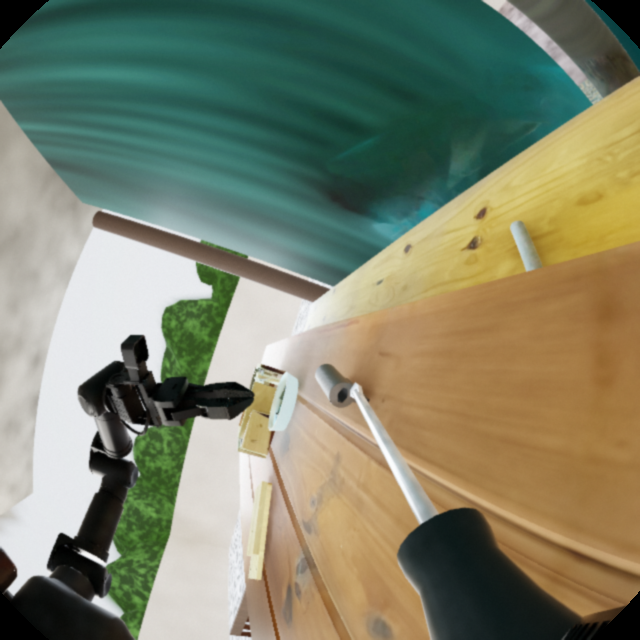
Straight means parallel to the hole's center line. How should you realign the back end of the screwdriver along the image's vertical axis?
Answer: Tilt it down

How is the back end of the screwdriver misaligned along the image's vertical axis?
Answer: Tilted up

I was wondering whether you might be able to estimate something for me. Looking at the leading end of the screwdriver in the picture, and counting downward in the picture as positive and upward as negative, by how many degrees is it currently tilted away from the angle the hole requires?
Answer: +3°

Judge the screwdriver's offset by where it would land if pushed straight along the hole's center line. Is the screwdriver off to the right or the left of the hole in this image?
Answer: The right

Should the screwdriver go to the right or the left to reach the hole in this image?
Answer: The left

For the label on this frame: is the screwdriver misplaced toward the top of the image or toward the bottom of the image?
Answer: Top

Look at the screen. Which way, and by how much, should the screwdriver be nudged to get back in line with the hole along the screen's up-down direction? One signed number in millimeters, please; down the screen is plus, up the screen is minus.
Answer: +6.1 mm

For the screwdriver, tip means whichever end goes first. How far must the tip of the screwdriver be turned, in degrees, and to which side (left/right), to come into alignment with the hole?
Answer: 9 degrees, left

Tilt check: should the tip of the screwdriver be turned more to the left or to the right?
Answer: left

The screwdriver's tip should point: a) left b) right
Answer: a
